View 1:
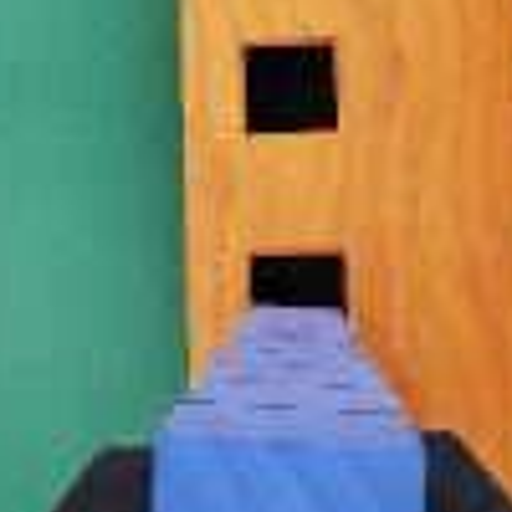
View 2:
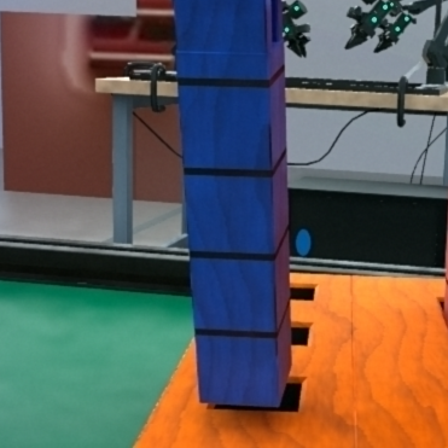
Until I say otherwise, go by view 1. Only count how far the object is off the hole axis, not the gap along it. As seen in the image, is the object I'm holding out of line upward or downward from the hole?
downward

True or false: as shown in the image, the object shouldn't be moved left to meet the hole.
True

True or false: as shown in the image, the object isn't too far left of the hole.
False

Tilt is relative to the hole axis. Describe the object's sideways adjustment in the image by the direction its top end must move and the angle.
Right, 2°

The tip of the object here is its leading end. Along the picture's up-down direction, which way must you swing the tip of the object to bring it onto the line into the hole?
Downward

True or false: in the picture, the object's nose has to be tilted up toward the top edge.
False

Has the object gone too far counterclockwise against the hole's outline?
No

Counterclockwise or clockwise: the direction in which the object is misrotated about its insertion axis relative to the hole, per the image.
clockwise
